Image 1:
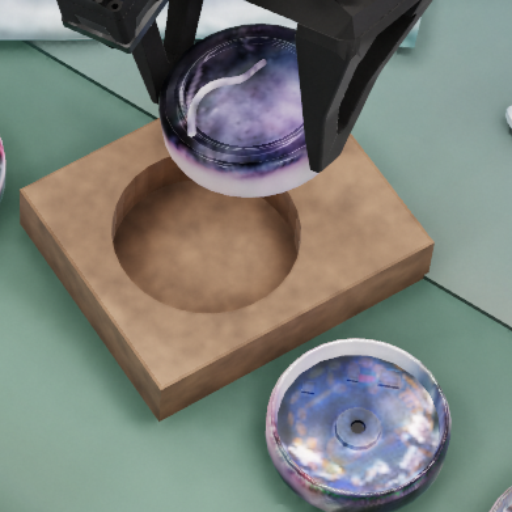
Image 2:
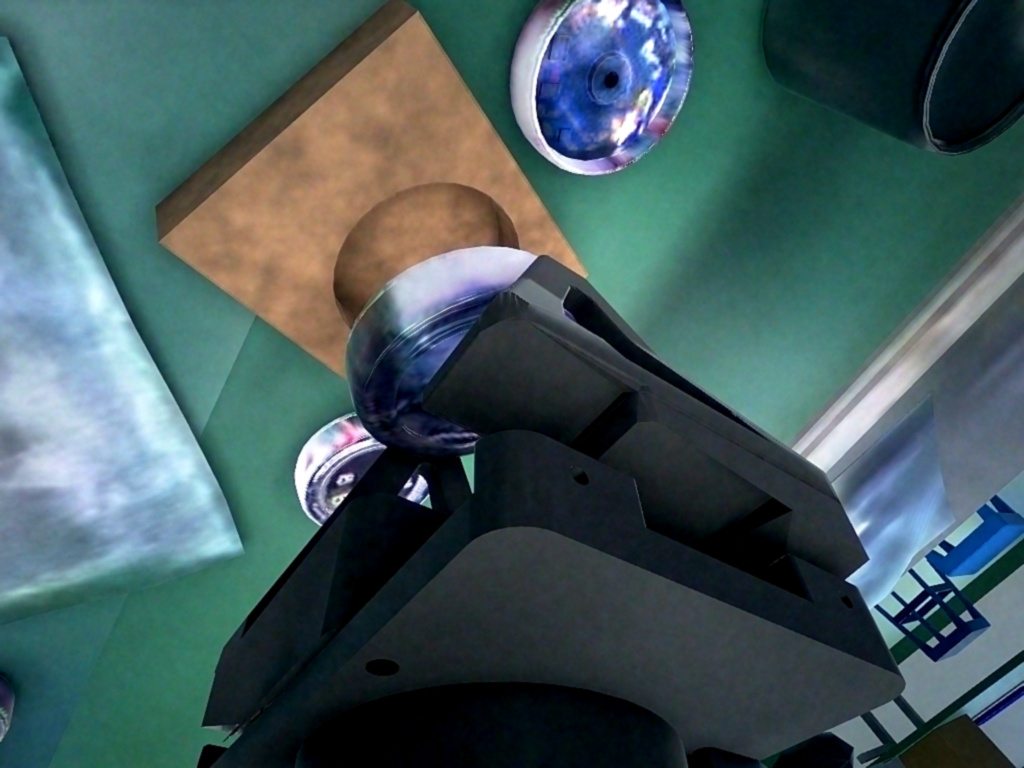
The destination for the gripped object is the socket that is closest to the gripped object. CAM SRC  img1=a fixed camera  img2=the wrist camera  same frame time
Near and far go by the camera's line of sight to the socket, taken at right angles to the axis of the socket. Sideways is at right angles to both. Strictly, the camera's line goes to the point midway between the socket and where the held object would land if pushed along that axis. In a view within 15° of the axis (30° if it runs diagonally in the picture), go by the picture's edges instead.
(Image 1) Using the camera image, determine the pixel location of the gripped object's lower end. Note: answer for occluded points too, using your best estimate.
(257, 125)
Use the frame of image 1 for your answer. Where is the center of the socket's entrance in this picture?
(206, 231)
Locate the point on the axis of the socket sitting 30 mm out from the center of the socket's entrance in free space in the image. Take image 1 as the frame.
(209, 186)
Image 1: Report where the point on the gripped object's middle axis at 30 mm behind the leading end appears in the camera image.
(247, 69)
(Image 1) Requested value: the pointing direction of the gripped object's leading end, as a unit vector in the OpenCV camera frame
[0.13, 0.55, 0.82]
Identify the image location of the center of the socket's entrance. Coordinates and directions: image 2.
(431, 276)
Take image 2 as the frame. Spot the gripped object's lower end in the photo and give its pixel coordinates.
(464, 339)
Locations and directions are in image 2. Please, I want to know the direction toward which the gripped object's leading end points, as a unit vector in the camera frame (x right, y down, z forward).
[-0.32, -0.74, 0.59]
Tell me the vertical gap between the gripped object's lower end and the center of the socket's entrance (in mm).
55.9 mm
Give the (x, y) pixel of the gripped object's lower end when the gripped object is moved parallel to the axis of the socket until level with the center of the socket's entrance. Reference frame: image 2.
(402, 242)
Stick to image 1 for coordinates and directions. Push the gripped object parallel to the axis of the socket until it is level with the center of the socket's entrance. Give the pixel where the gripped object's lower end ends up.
(248, 210)
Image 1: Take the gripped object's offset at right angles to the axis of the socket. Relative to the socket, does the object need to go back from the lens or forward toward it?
Forward toward the lens, 9.9 mm.
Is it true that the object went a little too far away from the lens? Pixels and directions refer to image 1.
Yes
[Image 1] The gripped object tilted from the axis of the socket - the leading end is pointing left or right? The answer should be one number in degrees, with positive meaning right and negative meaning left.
+10
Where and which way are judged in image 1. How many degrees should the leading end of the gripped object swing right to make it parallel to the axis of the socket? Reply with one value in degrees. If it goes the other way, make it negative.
-10
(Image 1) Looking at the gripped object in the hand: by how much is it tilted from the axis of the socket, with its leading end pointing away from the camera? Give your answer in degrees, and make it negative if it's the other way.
-4
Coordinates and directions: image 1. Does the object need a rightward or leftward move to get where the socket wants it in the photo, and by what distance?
Leftward, 14.3 mm
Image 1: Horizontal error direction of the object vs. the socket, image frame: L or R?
R
